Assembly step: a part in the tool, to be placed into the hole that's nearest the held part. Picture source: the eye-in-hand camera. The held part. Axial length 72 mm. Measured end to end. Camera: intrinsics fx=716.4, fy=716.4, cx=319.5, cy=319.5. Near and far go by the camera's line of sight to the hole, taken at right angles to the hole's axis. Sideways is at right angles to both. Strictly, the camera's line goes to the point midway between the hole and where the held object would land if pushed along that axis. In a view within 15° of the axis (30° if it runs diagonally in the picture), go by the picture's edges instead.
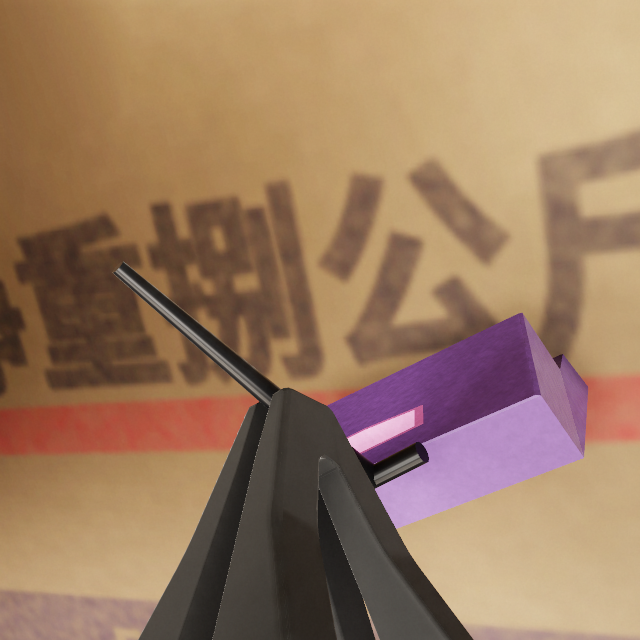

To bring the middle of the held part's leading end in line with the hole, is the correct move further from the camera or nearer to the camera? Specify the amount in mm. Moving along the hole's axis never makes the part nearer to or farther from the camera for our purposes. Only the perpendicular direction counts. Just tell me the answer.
Further, 22 mm

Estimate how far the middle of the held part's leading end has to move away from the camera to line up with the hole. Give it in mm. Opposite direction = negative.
22

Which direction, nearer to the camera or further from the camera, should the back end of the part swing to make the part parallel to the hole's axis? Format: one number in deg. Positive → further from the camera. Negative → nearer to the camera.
1.1

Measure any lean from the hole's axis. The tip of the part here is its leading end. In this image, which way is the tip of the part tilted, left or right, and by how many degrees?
Right, 6.6 degrees

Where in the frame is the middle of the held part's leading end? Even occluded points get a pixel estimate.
(376, 485)

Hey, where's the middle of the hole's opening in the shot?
(363, 440)

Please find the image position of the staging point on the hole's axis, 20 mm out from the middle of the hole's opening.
(316, 386)

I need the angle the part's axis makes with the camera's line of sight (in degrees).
53.3°

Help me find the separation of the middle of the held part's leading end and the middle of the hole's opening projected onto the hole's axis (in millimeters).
3 mm

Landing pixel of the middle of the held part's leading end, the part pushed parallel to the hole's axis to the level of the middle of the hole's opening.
(385, 494)

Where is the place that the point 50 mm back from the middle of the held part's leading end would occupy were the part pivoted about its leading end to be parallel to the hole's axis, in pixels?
(231, 322)
